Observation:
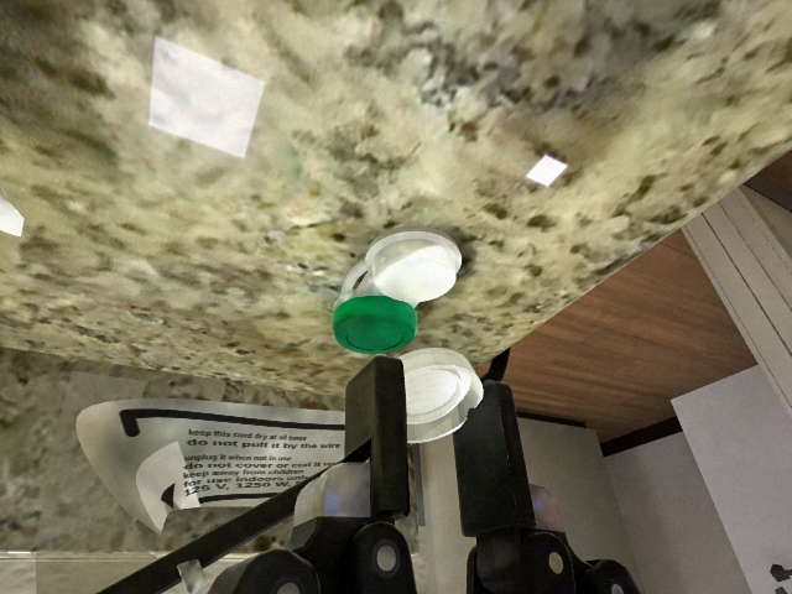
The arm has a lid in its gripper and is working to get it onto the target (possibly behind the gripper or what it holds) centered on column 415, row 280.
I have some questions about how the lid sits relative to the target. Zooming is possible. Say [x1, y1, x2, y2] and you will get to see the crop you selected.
[310, 180, 580, 450]
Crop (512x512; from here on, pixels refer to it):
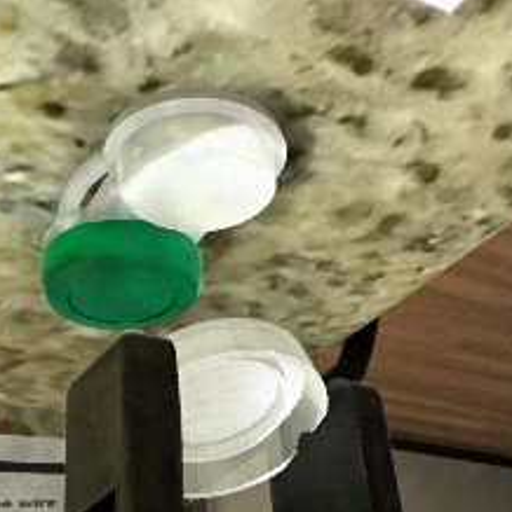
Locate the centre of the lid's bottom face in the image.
[210, 392]
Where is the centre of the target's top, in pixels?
[198, 191]
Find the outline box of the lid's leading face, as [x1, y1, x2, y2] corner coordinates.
[109, 317, 308, 458]
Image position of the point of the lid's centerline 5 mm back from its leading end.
[218, 418]
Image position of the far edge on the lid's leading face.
[221, 454]
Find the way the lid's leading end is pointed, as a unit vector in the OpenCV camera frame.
[-0.20, -0.59, 0.78]
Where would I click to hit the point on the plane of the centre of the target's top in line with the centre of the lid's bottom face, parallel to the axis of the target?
[195, 210]
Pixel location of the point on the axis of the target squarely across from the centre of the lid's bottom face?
[214, 377]
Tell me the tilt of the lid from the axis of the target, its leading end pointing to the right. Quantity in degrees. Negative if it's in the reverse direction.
-11
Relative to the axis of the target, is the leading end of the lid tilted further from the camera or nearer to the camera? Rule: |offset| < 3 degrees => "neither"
Further
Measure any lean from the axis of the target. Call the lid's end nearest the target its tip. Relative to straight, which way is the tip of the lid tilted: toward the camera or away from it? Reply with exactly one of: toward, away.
away
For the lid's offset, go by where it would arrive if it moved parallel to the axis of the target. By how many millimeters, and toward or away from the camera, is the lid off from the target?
5.6 mm away from the camera.
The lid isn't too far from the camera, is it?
Yes, it is.
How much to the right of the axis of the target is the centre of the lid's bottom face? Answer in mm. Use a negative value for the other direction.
-0.7
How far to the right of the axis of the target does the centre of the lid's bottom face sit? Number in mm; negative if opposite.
-0.7
